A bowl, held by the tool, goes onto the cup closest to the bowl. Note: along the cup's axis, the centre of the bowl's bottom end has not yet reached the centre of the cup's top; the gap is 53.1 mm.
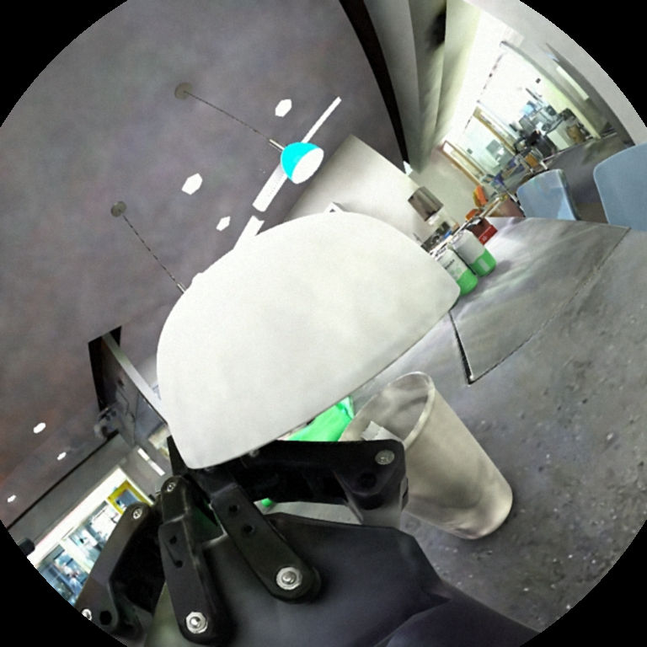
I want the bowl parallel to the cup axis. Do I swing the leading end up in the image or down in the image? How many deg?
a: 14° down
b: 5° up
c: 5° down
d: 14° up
d
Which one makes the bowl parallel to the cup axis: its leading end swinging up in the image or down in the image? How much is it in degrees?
14° up
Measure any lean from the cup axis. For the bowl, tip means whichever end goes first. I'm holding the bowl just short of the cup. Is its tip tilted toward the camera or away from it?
Toward the camera.
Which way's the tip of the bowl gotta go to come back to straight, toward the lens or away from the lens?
Away
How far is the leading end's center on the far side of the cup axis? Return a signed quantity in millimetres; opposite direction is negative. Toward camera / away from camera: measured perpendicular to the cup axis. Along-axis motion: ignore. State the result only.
-18.3
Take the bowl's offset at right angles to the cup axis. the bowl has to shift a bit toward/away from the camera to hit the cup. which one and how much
away, 18.3 mm
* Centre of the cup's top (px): (377, 422)
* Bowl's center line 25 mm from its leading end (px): (296, 336)
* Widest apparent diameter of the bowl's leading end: 324 px
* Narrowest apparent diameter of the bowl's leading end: 45 px
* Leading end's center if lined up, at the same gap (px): (319, 369)
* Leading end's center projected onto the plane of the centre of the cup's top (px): (385, 430)
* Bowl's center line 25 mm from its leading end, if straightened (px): (288, 342)
